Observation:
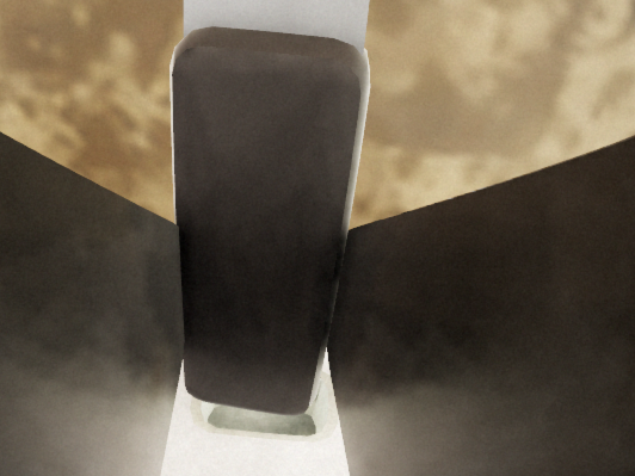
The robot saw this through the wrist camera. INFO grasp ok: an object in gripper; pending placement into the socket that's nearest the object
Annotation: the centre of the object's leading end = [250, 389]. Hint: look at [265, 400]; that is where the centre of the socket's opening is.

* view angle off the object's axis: 37°
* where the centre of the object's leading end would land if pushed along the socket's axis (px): [249, 409]
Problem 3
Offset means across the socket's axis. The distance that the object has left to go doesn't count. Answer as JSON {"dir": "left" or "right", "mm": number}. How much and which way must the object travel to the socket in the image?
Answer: {"dir": "right", "mm": 2.5}
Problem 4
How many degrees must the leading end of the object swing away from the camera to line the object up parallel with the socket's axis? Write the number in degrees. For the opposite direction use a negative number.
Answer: 10
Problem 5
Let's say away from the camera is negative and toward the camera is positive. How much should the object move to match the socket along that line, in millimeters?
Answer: -1.9 mm
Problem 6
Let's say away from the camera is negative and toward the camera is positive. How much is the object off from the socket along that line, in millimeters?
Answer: +1.9 mm
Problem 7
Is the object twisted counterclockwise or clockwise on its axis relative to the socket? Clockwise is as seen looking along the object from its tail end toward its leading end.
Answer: clockwise
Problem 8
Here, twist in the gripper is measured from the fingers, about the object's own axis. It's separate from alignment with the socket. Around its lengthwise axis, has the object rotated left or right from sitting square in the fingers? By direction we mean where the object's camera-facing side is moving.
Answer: left
